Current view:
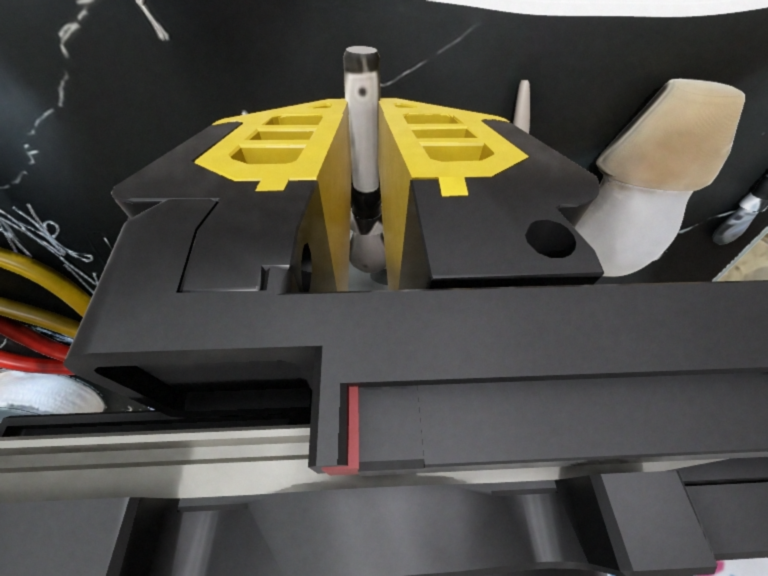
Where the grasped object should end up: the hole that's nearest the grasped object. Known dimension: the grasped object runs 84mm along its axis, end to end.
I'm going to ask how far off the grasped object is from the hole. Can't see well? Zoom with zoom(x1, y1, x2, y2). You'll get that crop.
zoom(270, 100, 460, 290)
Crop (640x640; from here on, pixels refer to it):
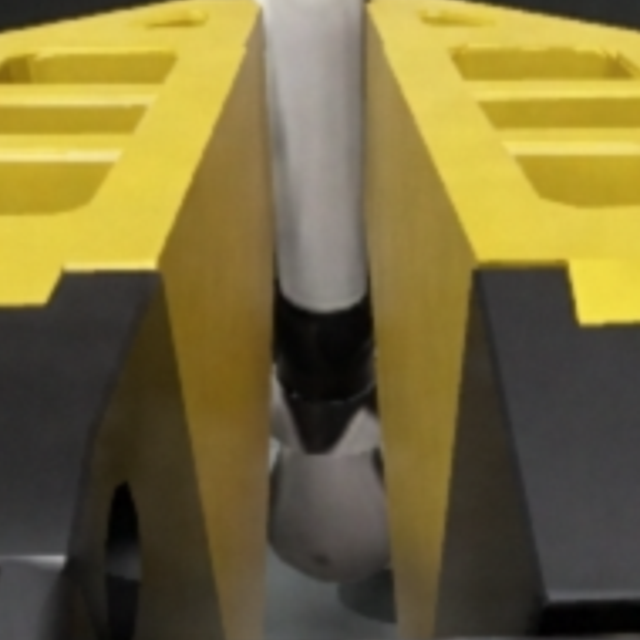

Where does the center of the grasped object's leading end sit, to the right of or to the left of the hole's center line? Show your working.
Leading end at (335, 572), hole at (407, 596)
Gap along the axis ≈ 7.9 mm
Pushed straight in, it lands at (335, 610)
Its miss has a component of 71.4 px to the left
Scale that way ≈ 7.57 px/mm
Offset = 71.4 / 7.57 = 9.4 mm
=> left

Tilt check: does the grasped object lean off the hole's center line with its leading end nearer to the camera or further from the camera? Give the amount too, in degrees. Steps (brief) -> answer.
If it were straight, the grasped object would be seen about 38° from end-on
It's seen about 37° from end-on
Its back end leans 38 - 37 = 1° nearer to the camera, so its leading end points further from the camera
=> further, 1 deg

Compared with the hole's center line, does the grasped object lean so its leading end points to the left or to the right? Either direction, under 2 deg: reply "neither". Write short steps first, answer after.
Leading end at (335, 572)
50 mm back along its center line: (327, 243)
If it were straight, that would be at (331, 237)
The difference has a component of 3.5 px to the left
At about 10.87 px/mm, that's 3.5 / 10.87 = 0.3 mm
Its back end leans asin(0.3 / 50) = 0° that way
=> neither

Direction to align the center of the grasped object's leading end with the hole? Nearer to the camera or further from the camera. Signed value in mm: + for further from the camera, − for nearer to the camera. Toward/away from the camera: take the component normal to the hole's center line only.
2.6

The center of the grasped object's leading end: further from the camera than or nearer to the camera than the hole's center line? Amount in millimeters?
nearer, 2.6 mm
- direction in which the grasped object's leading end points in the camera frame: [-0.02, 0.56, 0.83]
